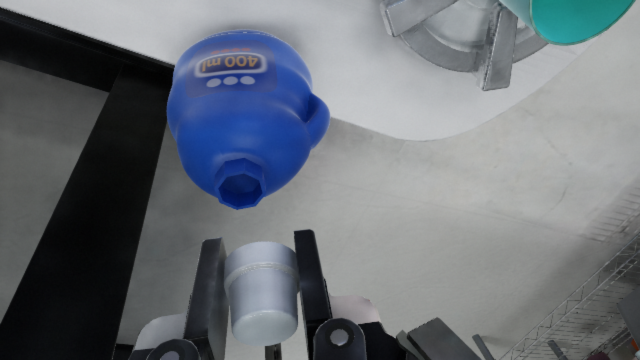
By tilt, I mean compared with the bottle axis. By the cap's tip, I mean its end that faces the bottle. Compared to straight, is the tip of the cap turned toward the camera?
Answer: Yes

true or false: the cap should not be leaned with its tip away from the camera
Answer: false

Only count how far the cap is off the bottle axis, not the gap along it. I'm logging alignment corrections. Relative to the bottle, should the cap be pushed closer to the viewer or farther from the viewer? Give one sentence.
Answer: It should be pushed closer to the viewer.

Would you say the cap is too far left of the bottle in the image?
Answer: No

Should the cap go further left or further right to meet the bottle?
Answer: left

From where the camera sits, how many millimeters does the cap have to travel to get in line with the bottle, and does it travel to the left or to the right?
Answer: 6.6 mm, to the left
